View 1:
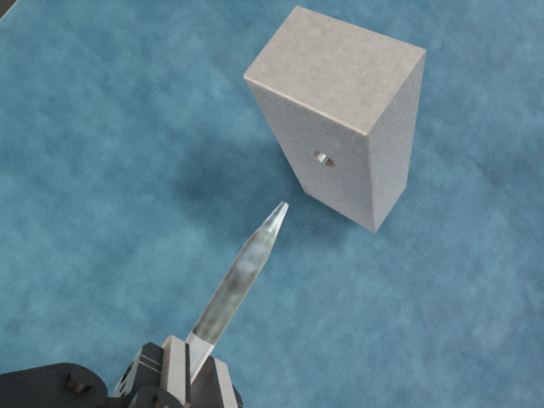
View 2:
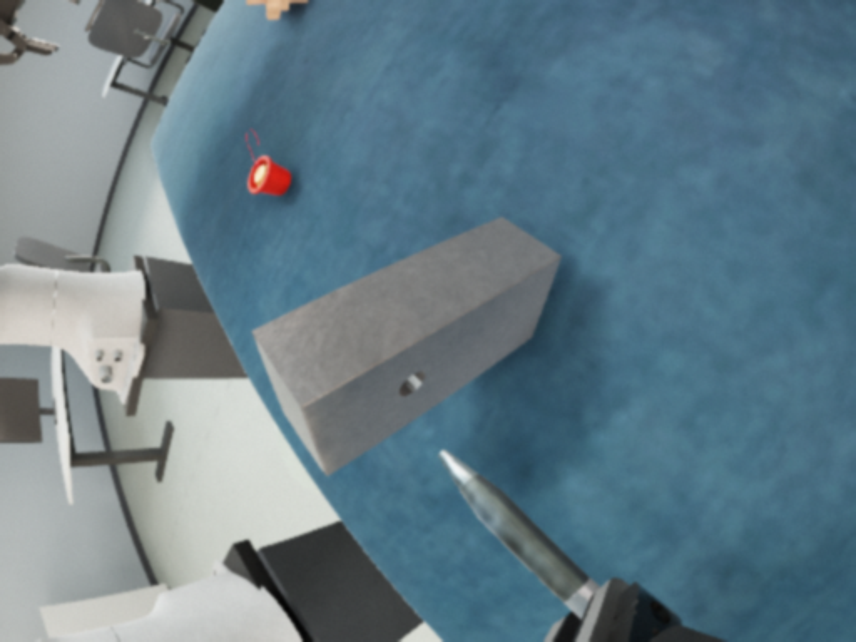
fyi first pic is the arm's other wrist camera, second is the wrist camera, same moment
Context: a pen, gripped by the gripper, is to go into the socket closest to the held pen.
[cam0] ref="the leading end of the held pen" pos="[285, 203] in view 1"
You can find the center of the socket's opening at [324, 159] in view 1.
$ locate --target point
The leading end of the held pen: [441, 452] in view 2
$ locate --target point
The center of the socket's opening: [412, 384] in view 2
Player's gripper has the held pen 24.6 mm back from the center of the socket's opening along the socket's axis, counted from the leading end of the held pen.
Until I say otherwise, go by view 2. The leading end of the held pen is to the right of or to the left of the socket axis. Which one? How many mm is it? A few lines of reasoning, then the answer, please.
Leading end at [441, 452], socket at [412, 384]
Gap along the axis ≈ 24.6 mm
Pushed straight in, it lands at [390, 396]
Its miss has a component of 24.1 px left
Scale that way ≈ 3.14 px/mm
Offset = 24.1 / 3.14 = 7.7 mm
So: Left, 7.7 mm
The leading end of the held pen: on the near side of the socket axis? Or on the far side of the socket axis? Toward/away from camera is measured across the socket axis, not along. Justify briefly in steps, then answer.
View 2: leading end at [441, 452], socket at [412, 384]
View 1: leading end at [285, 203], socket at [324, 159]
Let g be the gap along the axis, d the offset away from view 2's camera, and s the offset to the right in view 2
s ≈ -7.7 mm
In view 2 it looks 20.4 mm out along the axis: 0.91 g + 0.42 d + 0.01 s = 20.4
In view 1 it looks -2.3 mm across the axis (right is positive): -0.72 d + 0.7 s = -2.3
Solving: g = 24.5 mm, d = -4.3 mm
So: Near side
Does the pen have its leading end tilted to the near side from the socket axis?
No
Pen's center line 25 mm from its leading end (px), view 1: [249, 262]
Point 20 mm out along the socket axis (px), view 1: [295, 200]
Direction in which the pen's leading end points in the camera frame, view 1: [0.51, -0.84, 0.19]
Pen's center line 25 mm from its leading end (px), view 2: [500, 514]
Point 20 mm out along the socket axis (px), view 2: [453, 427]
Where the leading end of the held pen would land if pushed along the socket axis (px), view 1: [323, 150]
